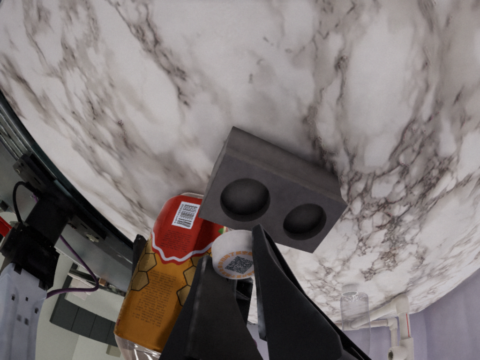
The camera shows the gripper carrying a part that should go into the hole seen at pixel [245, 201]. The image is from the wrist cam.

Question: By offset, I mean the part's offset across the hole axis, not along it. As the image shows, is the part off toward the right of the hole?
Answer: No
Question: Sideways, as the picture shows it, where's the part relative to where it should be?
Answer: Too far left
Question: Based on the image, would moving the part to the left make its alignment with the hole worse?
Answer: Yes
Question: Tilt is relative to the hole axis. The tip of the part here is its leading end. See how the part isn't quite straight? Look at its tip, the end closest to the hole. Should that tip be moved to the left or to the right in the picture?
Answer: Right
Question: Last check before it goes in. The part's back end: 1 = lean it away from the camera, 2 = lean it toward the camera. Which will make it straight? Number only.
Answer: 2
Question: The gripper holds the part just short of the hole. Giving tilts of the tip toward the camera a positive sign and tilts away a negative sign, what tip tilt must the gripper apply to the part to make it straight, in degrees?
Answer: -6°
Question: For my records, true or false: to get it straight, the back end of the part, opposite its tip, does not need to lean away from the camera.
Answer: True
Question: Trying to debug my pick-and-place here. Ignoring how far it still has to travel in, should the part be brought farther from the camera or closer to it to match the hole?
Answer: Closer
